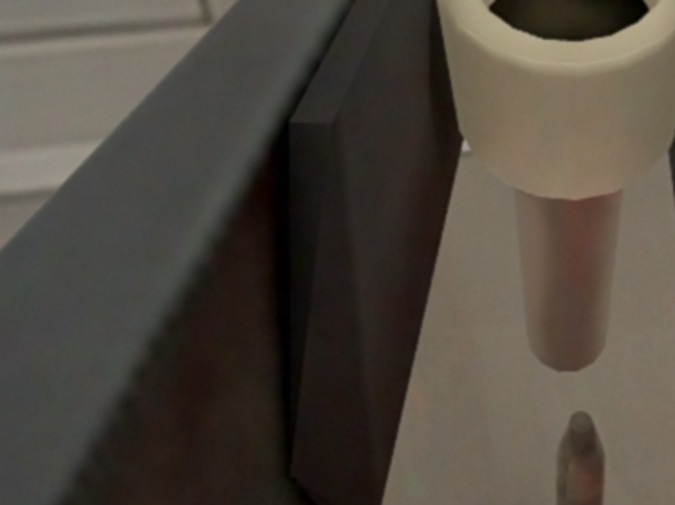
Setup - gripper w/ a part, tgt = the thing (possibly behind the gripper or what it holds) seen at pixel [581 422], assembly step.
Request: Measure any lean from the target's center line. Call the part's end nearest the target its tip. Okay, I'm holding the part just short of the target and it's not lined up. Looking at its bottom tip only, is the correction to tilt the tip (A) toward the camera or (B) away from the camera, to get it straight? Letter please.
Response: A
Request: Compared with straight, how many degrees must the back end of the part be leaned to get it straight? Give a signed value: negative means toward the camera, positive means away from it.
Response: +14°
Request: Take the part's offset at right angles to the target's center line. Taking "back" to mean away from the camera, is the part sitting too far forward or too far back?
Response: too far forward
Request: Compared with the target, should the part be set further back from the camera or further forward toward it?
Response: Further back
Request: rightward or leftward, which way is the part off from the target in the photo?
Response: leftward
